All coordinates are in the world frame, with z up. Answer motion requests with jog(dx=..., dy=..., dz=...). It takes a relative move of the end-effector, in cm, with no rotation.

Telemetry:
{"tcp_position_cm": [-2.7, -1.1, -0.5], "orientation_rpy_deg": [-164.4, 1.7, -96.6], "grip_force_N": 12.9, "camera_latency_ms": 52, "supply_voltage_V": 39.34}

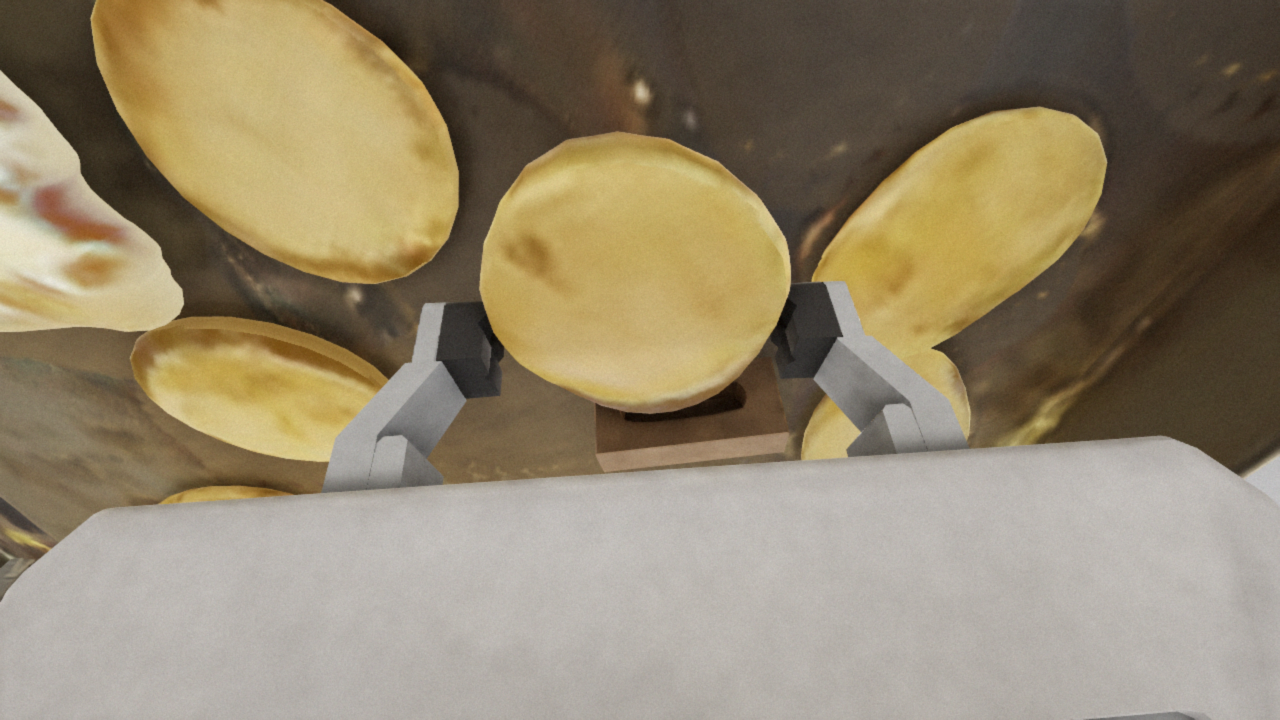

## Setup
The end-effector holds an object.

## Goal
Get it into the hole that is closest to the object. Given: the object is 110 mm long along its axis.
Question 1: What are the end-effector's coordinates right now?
[-2.7, -1.1, -0.5]

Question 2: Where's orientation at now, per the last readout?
[-164.4, 1.7, -96.6]

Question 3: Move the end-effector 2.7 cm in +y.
jog(dx=0.0, dy=2.7, dz=0.0)
